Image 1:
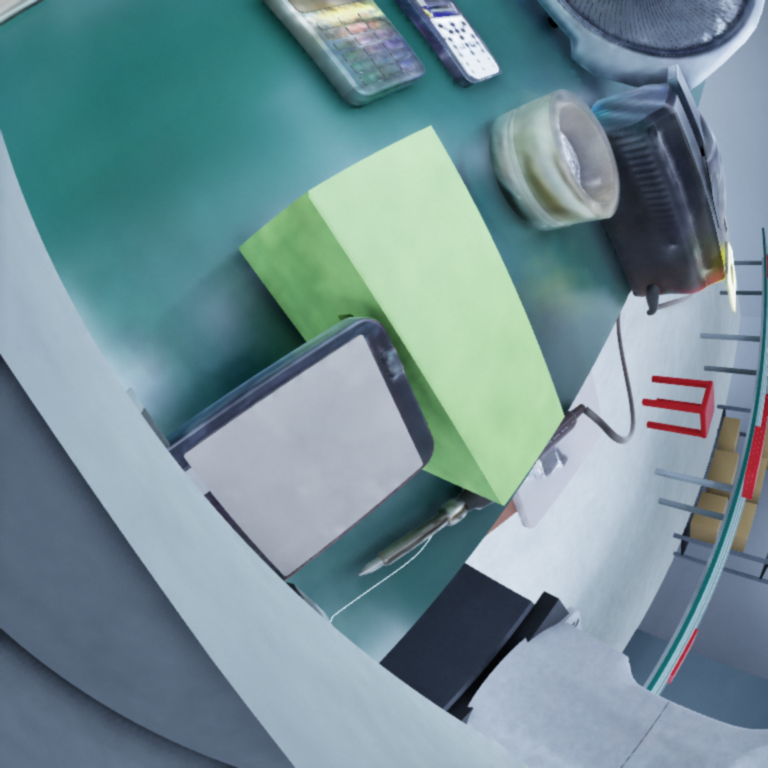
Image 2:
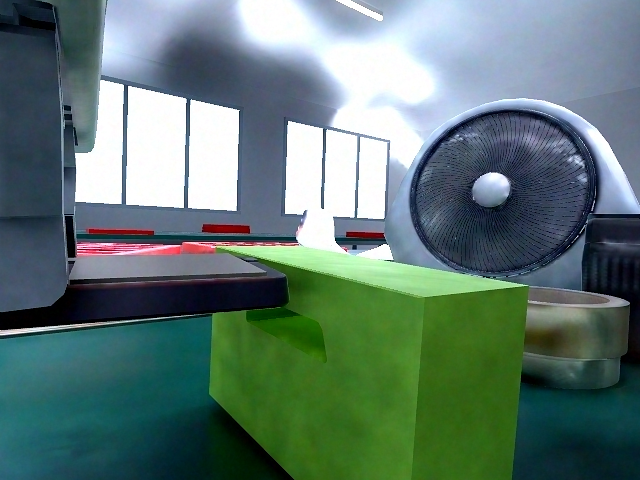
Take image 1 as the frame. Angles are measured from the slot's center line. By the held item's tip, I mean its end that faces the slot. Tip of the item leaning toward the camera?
No
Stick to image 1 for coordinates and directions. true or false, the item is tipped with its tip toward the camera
false
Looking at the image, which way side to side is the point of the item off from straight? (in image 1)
Right
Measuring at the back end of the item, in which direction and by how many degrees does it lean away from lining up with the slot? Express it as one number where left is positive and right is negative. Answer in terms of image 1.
+8°
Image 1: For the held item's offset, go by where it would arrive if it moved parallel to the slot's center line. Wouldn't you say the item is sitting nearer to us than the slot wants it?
Yes
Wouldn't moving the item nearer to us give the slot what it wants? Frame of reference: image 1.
No
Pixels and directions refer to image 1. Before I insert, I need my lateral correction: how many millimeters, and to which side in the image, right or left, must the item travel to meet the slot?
5.2 mm, left
